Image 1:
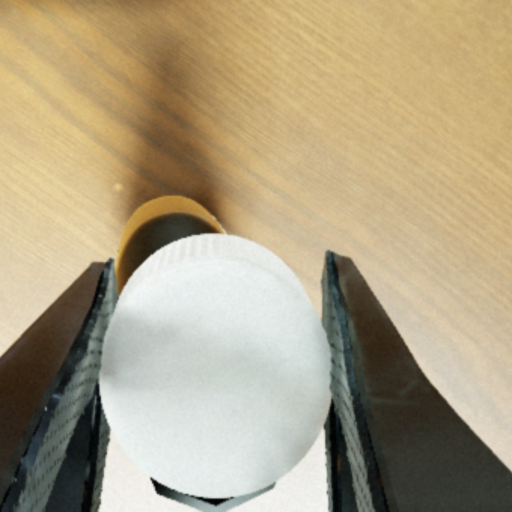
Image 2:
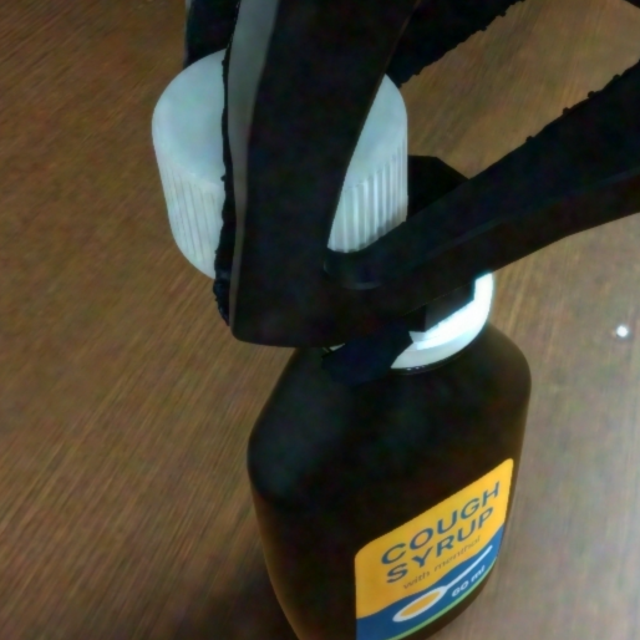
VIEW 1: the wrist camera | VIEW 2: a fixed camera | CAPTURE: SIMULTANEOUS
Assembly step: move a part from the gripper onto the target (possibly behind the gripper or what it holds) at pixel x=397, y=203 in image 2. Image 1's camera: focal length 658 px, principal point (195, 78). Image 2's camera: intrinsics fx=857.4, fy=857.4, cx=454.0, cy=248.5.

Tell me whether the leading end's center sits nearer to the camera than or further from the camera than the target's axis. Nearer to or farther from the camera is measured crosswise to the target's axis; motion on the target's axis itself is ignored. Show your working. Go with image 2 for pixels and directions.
Image 2: leading end at (291, 205), target at (397, 203)
Image 1: leading end at (214, 337), target at (215, 429)
Let g be the gap along the axis, d the offset away from image 2's camera, and s the offset to the right in image 2
s ≈ -14.3 mm
In image 2 it looks -0.4 mm out along the axis: 0.77 g + 0.63 d + 0.05 s = -0.4
In image 1 it looks 2.9 mm across the axis (right is positive): 0.89 d - 0.45 s = 2.9
Solving: g = 3.7 mm, d = -4.0 mm
Answer: Nearer

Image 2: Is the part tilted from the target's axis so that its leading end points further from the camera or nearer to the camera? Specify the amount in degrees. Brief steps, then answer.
If it were straight, the part would be seen about 51° from end-on
It's seen about 45° from end-on
Its tail end leans 51 - 45 = 6° nearer to the camera, so its leading end points further from the camera
Answer: Further, 6°

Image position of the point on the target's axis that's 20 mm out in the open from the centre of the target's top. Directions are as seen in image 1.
(233, 504)

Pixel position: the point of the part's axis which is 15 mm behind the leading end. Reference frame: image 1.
(215, 373)

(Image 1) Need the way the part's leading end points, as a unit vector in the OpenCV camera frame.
[0.01, 0.09, 1.00]

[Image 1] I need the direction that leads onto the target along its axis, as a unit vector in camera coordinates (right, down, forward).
[-0.08, 0.07, 0.99]

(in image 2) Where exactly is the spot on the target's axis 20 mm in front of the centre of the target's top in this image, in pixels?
(398, 79)

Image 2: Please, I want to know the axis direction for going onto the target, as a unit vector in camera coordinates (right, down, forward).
[-0.05, 0.74, 0.67]

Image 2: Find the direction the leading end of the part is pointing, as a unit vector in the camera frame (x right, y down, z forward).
[-0.07, 0.67, 0.74]

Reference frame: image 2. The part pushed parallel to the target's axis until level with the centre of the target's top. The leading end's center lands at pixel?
(293, 226)

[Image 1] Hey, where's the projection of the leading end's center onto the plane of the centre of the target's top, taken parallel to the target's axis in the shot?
(211, 330)

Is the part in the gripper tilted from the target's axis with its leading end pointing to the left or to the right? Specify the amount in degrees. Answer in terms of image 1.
Right, 5°

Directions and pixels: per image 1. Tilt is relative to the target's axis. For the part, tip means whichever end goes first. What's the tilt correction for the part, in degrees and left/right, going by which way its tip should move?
5° left
